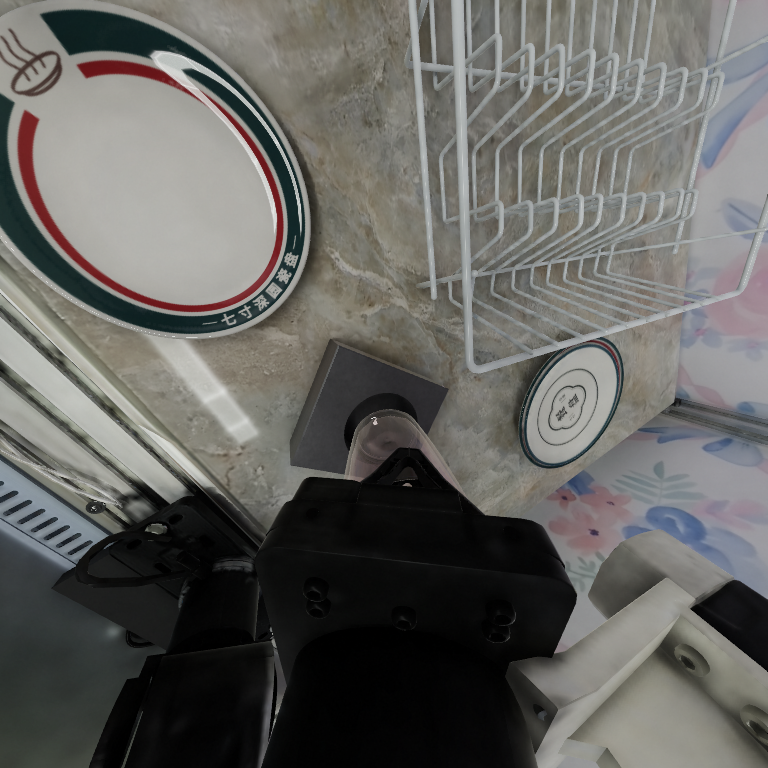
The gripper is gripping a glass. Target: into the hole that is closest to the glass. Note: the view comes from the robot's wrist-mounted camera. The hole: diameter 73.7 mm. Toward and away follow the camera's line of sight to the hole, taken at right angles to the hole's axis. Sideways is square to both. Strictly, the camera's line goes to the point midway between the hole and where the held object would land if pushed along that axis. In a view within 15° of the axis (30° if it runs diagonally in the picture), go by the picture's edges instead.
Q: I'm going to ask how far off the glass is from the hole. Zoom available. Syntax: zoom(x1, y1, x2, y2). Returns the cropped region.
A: zoom(320, 360, 480, 520)
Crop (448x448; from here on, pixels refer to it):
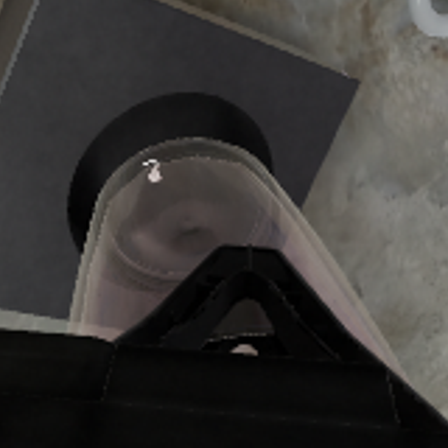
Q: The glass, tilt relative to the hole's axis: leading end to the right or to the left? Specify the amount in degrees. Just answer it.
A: 16 deg right
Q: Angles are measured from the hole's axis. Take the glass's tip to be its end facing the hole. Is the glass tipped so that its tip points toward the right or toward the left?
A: Its tip points toward the right.
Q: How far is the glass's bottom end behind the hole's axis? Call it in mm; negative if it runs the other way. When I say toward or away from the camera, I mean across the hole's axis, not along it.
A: 3.7
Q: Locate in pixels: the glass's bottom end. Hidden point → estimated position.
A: [186, 214]
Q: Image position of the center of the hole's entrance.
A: [175, 195]
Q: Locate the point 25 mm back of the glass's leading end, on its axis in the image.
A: [197, 266]
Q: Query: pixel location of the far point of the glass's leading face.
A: [230, 272]
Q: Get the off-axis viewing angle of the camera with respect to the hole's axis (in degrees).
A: 33
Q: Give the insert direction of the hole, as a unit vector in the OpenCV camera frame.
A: [-0.34, -0.28, 0.90]
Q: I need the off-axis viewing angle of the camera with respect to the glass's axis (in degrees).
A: 38
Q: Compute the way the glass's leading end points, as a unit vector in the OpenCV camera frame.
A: [-0.12, -0.44, 0.89]
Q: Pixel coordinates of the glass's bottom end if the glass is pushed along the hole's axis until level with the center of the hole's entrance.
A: [179, 204]
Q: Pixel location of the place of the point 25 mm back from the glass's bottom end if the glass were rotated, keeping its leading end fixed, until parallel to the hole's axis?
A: [216, 253]
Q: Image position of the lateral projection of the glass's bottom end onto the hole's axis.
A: [183, 205]
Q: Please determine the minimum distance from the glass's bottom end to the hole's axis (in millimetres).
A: 3.8
